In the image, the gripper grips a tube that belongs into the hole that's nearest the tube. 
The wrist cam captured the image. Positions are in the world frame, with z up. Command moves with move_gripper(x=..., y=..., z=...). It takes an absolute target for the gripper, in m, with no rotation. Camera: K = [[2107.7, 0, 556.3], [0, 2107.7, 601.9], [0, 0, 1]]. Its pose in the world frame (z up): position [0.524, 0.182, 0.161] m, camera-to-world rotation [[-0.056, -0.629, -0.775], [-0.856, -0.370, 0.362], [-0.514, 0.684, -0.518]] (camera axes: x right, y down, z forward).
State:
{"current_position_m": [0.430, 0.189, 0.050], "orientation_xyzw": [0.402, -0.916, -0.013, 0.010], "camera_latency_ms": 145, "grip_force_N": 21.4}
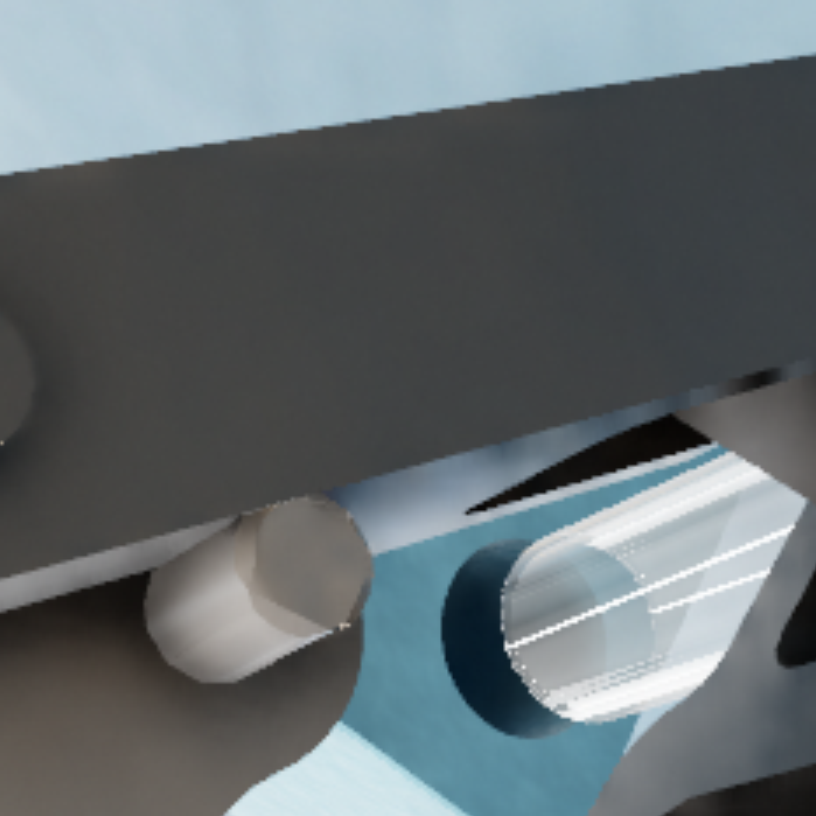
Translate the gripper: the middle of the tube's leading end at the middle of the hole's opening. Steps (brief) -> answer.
Now at [0.430, 0.189, 0.050]
Move by [0.001, 0.004, 0.004]
x: 0.430 + 0.001 = 0.431
y: 0.189 + 0.004 = 0.193
z: 0.050 + 0.004 = 0.054
=> move_gripper(x=0.431, y=0.193, z=0.054)
